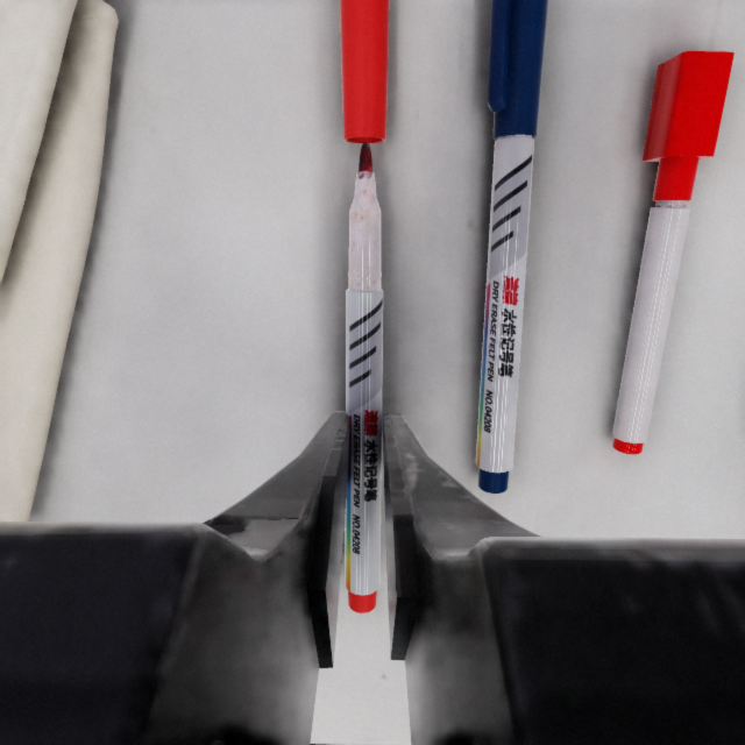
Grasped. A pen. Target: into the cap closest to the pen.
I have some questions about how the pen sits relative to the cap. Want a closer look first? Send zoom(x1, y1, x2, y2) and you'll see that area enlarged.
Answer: zoom(330, 120, 510, 300)
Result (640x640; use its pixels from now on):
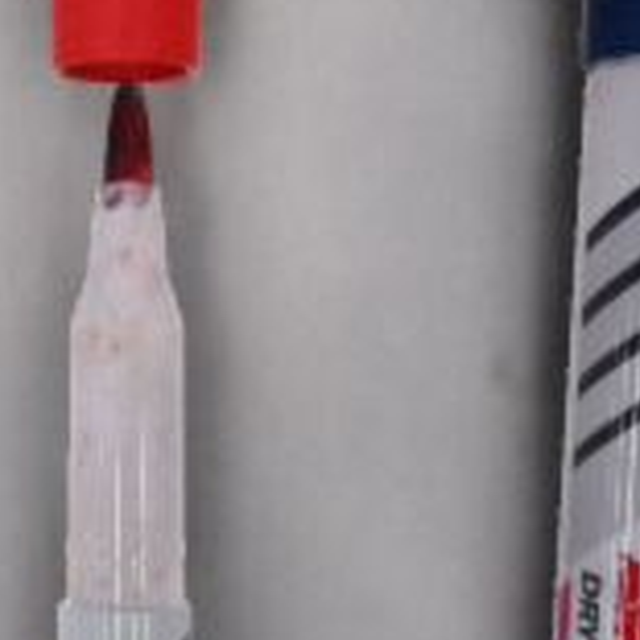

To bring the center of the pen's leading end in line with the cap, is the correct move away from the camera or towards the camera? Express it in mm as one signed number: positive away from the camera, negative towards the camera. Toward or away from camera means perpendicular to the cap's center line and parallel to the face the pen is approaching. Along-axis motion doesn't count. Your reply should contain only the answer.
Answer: 4.3

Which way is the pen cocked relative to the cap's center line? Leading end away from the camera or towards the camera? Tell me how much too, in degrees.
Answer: away, 1.5°

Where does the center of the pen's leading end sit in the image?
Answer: (129, 81)

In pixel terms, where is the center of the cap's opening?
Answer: (125, 72)

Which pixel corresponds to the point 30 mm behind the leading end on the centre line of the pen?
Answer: (125, 517)

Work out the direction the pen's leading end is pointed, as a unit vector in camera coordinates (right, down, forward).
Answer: [0.01, -0.96, -0.26]

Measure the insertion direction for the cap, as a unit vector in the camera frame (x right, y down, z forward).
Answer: [0.00, -0.96, -0.29]

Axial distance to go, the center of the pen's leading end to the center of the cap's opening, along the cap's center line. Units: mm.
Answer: 1.2 mm

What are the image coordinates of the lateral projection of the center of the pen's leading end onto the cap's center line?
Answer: (125, 90)

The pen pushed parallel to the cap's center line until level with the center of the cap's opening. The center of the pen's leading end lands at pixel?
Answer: (129, 63)
